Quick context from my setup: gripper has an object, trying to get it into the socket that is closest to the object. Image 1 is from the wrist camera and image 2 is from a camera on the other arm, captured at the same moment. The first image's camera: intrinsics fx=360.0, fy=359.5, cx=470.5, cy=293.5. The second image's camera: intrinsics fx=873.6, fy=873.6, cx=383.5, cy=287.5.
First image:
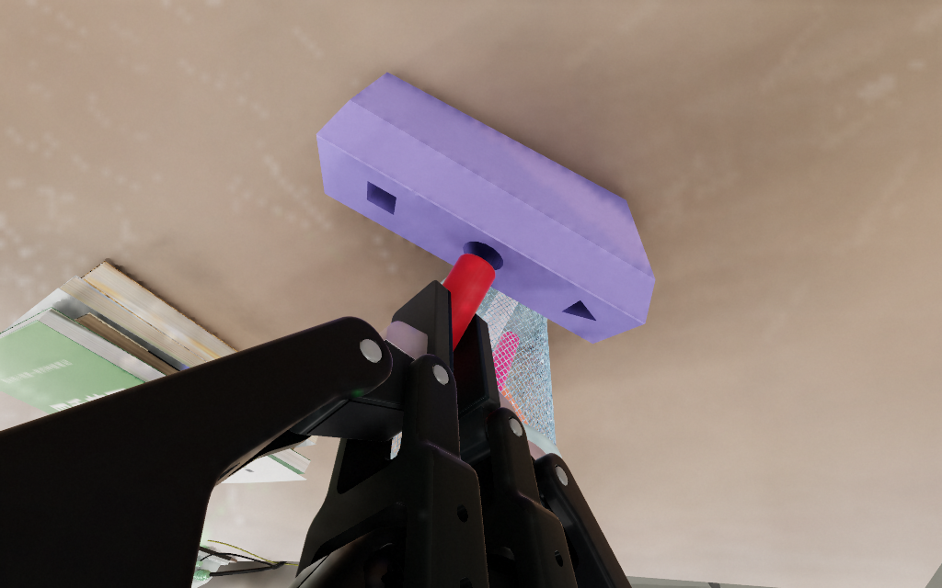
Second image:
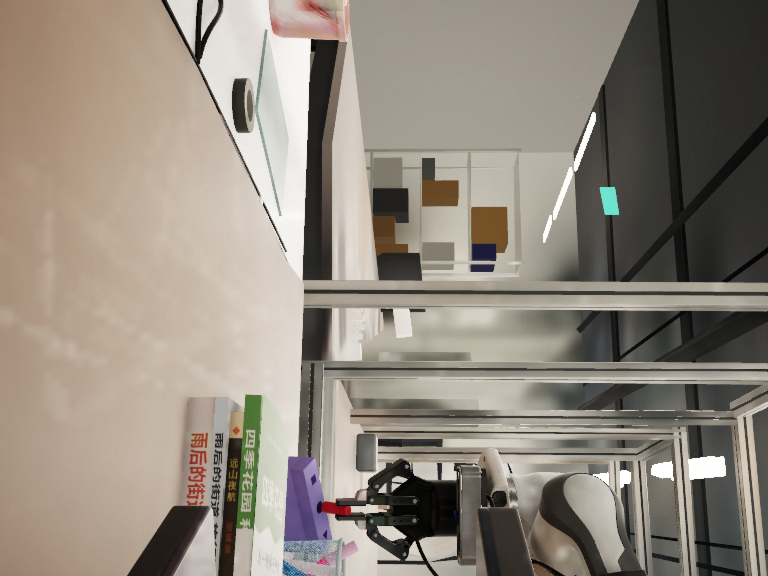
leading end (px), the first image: (478, 265)
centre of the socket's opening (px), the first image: (482, 256)
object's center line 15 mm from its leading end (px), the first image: (458, 298)
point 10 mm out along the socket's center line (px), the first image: (472, 277)
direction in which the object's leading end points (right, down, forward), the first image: [0.47, -0.81, 0.35]
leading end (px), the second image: (324, 506)
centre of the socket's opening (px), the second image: (319, 507)
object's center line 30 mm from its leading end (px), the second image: (342, 509)
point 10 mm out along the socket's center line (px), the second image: (326, 508)
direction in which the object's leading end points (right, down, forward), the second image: [-0.84, 0.01, 0.54]
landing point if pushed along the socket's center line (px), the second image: (320, 506)
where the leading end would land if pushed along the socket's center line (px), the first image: (484, 253)

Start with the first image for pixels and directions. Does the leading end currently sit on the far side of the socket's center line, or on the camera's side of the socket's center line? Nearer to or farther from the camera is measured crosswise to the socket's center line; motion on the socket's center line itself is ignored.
camera's side

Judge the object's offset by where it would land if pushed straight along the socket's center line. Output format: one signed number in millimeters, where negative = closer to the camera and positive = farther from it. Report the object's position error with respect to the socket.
-2

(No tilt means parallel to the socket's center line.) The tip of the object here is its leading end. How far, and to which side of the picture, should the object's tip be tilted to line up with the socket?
3° to the left

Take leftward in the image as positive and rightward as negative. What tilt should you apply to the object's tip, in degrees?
3°

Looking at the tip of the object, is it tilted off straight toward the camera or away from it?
Toward

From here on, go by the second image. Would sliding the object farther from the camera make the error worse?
Yes
